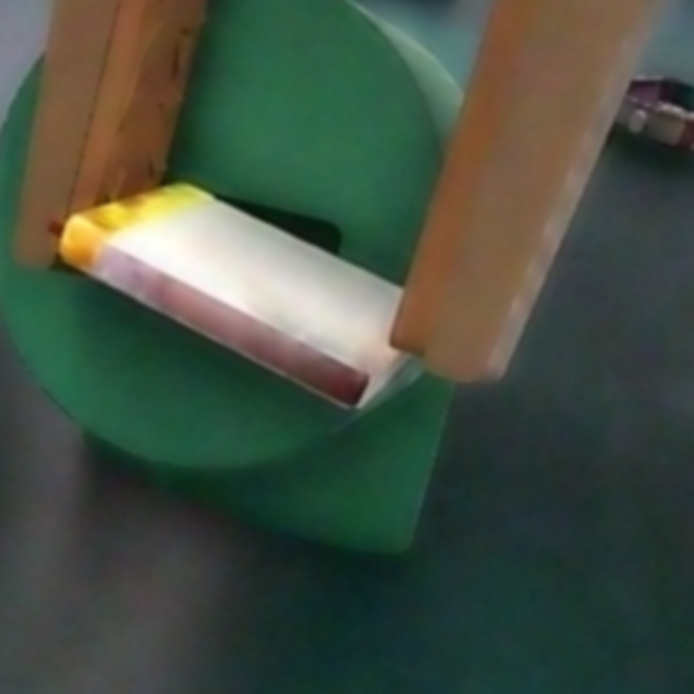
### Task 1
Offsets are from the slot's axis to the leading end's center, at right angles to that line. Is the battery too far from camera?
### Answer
No

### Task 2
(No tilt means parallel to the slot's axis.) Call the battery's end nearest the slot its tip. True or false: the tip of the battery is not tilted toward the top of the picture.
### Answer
False

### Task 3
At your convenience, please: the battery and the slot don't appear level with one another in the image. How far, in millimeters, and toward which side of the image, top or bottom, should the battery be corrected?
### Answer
Toward the top, 3 mm

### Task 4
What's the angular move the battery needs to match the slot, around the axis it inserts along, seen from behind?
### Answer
12 degrees counterclockwise

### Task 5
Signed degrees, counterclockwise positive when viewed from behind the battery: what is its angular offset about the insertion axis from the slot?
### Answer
-12

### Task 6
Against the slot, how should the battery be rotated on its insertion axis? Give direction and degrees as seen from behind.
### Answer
Anticlockwise 12°

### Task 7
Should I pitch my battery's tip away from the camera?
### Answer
Yes.

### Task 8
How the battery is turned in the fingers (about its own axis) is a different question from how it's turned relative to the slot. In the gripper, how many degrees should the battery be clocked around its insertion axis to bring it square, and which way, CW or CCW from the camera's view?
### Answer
12° CCW
